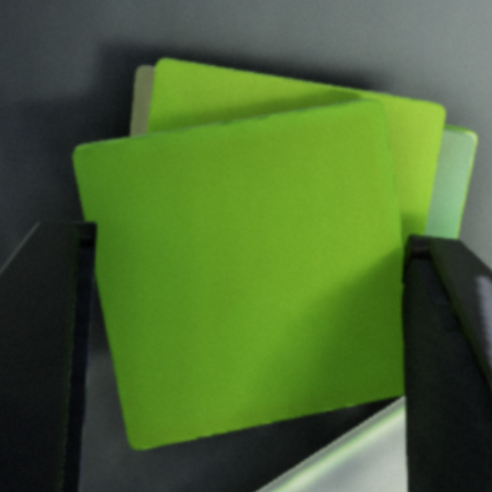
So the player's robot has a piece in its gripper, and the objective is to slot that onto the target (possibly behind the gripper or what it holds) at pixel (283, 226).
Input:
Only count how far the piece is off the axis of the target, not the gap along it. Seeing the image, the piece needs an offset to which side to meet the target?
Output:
The right
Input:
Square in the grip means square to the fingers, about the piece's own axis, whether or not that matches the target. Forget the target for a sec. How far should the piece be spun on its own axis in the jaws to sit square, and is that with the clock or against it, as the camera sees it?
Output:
15 degrees with the clock
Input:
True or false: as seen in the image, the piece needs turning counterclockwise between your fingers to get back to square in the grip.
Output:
False
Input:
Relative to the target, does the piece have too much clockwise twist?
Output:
No.
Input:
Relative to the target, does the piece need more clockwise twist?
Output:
Yes.
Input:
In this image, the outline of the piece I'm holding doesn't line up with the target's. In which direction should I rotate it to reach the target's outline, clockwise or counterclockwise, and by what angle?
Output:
Clockwise, 18°.
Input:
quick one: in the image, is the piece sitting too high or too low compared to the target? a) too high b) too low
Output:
b
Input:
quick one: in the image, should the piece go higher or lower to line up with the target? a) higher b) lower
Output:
a
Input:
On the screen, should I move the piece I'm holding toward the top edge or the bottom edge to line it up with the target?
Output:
top
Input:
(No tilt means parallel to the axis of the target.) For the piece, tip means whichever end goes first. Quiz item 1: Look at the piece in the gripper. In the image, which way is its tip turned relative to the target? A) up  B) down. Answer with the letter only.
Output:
B
